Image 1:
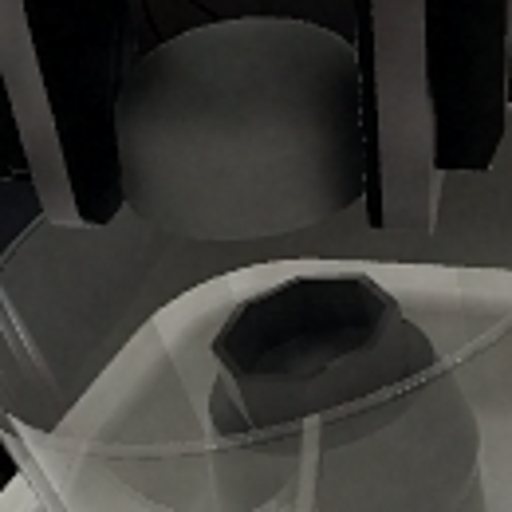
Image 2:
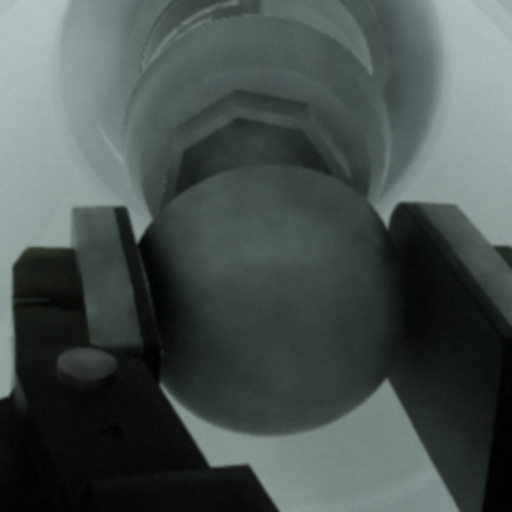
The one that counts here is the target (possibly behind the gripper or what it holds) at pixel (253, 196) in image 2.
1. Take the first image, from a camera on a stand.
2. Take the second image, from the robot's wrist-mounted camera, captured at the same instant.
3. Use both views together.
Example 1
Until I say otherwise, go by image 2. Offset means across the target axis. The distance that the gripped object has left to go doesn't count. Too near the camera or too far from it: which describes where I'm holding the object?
Too far from it.
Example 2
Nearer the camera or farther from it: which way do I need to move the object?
Nearer the camera.
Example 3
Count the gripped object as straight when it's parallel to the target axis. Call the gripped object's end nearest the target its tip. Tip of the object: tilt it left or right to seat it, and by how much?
Right by 9.8°
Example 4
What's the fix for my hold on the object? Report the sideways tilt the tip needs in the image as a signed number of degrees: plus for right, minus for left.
9.8°
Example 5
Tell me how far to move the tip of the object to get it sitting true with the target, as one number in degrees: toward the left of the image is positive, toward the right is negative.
-9.8°
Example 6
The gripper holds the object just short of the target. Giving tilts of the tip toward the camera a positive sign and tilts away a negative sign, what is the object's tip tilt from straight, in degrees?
+7.8°
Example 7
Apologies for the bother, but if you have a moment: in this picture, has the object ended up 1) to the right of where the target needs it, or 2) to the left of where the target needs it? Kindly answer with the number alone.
1
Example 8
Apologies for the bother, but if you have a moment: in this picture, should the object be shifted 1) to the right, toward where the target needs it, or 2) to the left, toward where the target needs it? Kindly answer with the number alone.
2
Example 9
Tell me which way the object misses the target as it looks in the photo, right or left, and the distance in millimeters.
Right, 1 millimeter
